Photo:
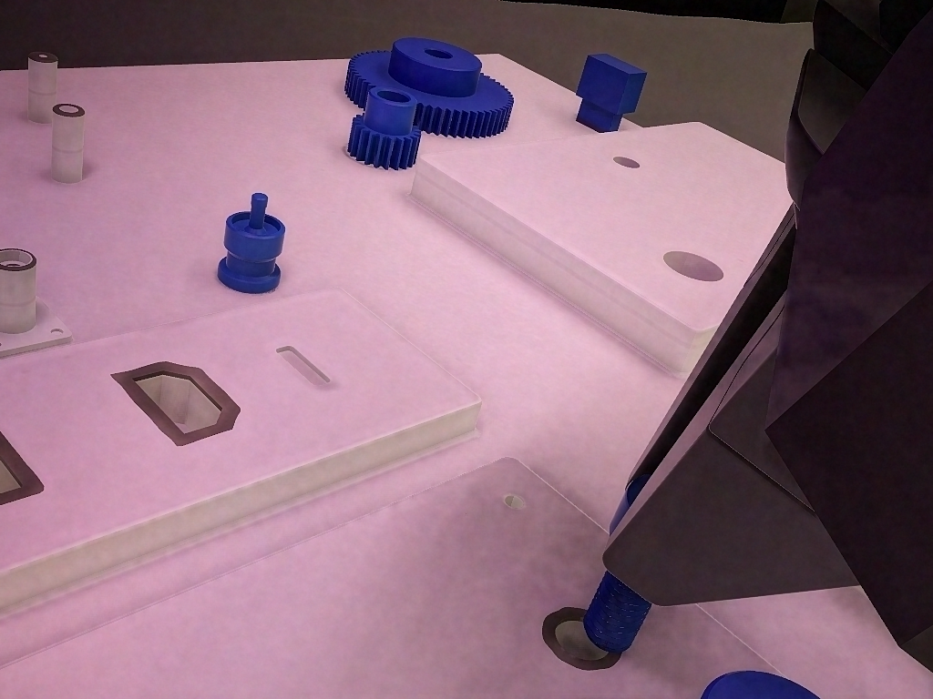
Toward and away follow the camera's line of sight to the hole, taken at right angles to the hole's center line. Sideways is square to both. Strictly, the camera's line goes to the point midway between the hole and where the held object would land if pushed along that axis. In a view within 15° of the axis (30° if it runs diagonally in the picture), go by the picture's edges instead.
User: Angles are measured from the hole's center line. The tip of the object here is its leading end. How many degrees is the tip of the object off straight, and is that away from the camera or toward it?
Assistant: 6°, away from the camera

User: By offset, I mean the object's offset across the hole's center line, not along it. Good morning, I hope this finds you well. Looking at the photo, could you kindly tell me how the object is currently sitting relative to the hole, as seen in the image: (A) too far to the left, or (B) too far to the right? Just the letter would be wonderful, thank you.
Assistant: B

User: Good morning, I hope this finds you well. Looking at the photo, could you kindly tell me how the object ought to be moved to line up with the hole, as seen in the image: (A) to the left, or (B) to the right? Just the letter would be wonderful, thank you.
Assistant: A

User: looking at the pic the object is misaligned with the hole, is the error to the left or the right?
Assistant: to the right

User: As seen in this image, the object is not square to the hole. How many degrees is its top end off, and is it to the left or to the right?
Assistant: 3 degrees, to the right

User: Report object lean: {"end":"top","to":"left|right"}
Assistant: {"end":"top","to":"right"}

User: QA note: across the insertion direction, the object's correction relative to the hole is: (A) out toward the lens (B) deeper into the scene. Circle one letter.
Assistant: A
